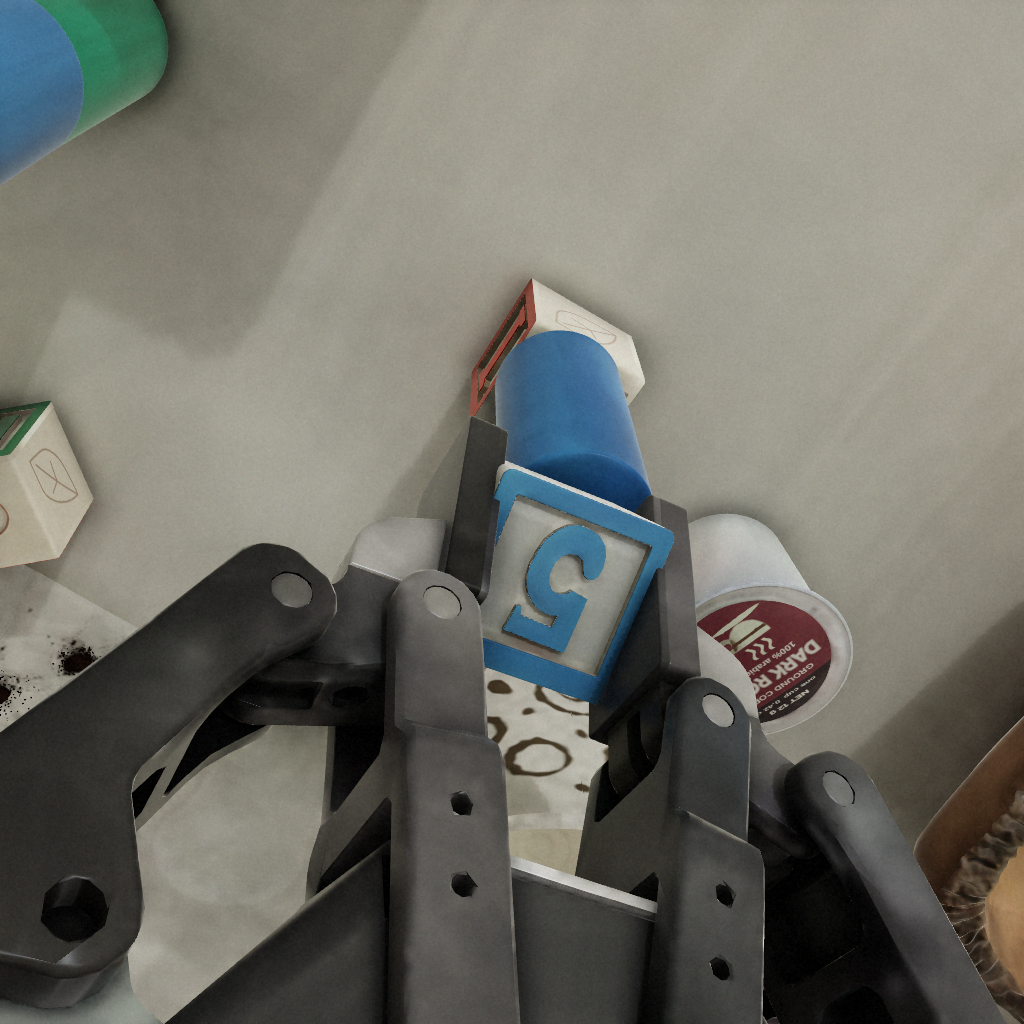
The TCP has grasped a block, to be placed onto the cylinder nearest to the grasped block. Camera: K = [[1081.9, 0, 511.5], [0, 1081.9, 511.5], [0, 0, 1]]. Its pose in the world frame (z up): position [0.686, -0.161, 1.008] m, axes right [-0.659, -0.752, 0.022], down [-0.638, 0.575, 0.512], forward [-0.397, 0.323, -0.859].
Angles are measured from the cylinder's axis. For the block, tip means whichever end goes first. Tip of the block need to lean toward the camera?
Yes
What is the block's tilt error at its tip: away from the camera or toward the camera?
The tip is off by 20° away from the camera.
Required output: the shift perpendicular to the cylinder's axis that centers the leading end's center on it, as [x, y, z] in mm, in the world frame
[-6.5, -9.7, 0.0]
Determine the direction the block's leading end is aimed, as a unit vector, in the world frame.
[-0.15, 0.37, -0.92]
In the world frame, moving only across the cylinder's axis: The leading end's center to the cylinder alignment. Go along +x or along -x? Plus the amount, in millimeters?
6 mm -x
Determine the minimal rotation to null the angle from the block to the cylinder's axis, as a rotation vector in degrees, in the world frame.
[-22, -9, 0]
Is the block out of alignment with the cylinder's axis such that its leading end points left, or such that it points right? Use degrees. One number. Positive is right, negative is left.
-12
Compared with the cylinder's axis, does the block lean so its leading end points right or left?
left
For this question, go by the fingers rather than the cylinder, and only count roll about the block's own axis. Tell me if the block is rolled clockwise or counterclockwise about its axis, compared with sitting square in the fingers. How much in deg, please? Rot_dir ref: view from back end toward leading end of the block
1° counterclockwise
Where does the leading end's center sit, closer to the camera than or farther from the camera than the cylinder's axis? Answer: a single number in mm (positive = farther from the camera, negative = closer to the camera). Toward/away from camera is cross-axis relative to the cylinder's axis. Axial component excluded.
0
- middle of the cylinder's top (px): [577, 521]
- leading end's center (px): [516, 554]
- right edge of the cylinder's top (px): [657, 513]
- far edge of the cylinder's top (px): [582, 586]
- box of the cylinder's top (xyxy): [499, 451, 655, 585]
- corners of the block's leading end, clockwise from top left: [472, 446], [620, 506], [557, 656], [408, 603]
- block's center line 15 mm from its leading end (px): [534, 572]
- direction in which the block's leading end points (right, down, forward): [-0.20, -0.16, 0.97]
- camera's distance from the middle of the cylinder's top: 20.0 cm
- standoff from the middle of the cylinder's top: 9 mm
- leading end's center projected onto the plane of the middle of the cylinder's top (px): [515, 528]
